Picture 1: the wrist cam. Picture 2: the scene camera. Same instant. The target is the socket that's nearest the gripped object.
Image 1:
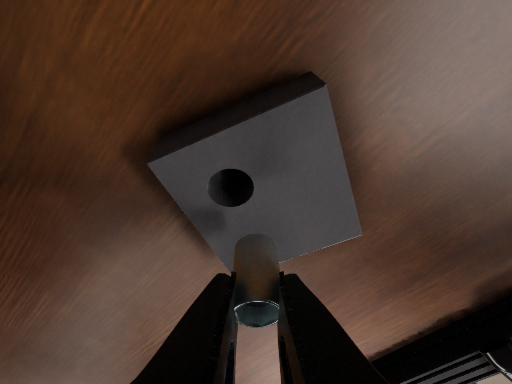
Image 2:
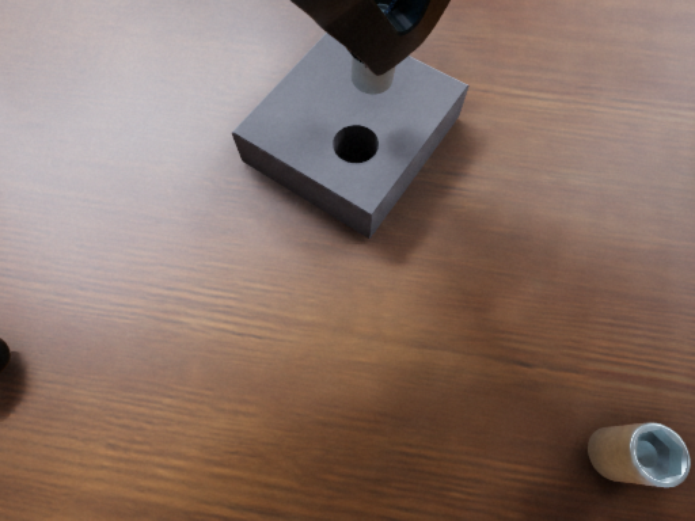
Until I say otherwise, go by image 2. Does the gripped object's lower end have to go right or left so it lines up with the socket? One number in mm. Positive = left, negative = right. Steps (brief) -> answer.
Leading end at (371, 78), socket at (355, 143)
Gap along the axis ≈ 16.4 mm
Pushed straight in, it lands at (369, 115)
Its miss has a component of 12.8 px right
Scale that way ≈ 3.08 px/mm
Offset = 12.8 / 3.08 = 4.2 mm
Answer: 4.2
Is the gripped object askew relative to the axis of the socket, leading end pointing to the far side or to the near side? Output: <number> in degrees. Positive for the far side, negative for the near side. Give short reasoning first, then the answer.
If it were straight, the gripped object would be seen about 44° from end-on
It's seen about 42° from end-on
Its back end leans 44 - 42 = 2° to the near side, so its leading end points to the far side
Answer: 2
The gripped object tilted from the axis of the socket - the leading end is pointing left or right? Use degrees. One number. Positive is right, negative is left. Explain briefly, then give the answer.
Leading end at (371, 78)
10 mm back along its center line: (375, 52)
If it were straight, that would be at (373, 51)
The difference has a component of 2.0 px right
At about 3.64 px/mm, that's 2.0 / 3.64 = 0.5 mm
Its back end leans asin(0.5 / 10) = 3° that way, so its leading end points left
Answer: -3
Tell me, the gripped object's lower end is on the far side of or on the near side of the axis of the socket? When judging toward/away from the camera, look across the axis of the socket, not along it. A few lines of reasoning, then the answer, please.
Image 2: leading end at (371, 78), socket at (355, 143)
Image 1: leading end at (256, 247), socket at (230, 188)
Let g be the gap along the axis, d the offset away from image 2's camera, and s the offset to the right in image 2
s ≈ 4.2 mm
In image 2 it looks 18.8 mm out along the axis: 0.6 g + 0.8 d - 0.02 s = 18.8
In image 1 it looks 7.2 mm across the axis (right is positive): 0.84 d - 0.55 s = 7.2
Solving: g = 16.4 mm, d = 11.3 mm
Answer: Far side
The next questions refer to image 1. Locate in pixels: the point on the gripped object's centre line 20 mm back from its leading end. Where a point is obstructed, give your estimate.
(257, 313)
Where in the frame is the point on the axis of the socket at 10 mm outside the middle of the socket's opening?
(231, 208)
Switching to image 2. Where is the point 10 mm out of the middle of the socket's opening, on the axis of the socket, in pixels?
(356, 123)
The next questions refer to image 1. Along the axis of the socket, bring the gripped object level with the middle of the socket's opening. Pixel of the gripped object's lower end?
(252, 211)
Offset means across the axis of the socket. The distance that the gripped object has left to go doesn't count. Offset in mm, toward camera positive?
-10.1 mm
